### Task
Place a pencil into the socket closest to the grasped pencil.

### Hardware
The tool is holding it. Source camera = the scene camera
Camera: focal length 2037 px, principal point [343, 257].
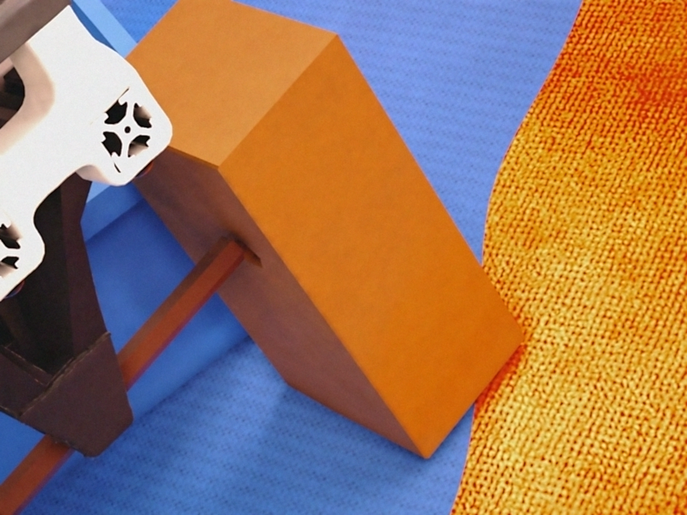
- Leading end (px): [234, 246]
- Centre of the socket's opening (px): [245, 251]
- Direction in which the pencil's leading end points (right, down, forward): [0.62, -0.72, 0.31]
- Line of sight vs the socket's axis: 75 degrees
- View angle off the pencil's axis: 74 degrees
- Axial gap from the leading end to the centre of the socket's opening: 2.3 mm
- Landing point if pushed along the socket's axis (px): [240, 238]

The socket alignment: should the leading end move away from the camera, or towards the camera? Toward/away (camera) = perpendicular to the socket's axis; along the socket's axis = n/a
Away

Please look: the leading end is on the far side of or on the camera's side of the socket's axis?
Camera's side

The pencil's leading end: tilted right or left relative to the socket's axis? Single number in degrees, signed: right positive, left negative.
0

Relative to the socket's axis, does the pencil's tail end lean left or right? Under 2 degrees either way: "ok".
ok

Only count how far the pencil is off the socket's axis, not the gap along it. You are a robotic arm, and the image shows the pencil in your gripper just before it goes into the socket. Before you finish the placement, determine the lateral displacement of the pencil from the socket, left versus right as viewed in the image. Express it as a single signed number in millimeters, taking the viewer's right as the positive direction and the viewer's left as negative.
-2.7 mm

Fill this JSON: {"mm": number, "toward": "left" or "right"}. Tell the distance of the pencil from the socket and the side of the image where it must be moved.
{"mm": 2.7, "toward": "right"}
